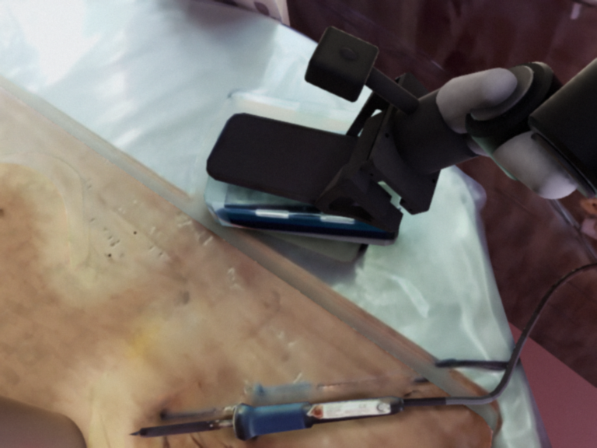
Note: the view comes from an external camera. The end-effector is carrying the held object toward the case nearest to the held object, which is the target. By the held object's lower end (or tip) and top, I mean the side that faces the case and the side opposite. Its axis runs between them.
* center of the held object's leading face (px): (292, 162)
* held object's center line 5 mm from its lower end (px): (292, 159)
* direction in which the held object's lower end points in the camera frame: [0.13, 0.46, 0.88]
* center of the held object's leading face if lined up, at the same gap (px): (302, 154)
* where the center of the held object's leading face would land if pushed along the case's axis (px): (296, 178)

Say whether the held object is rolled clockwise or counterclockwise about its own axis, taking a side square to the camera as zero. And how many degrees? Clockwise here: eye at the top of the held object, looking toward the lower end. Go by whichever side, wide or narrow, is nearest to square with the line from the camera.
clockwise, 33°

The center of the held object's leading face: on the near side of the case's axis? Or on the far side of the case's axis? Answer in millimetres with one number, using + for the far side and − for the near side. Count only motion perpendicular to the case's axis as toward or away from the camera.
-6.8

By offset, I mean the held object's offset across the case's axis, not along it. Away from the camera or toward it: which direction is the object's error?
Toward the camera.

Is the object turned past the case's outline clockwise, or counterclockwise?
clockwise

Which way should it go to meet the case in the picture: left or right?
Right
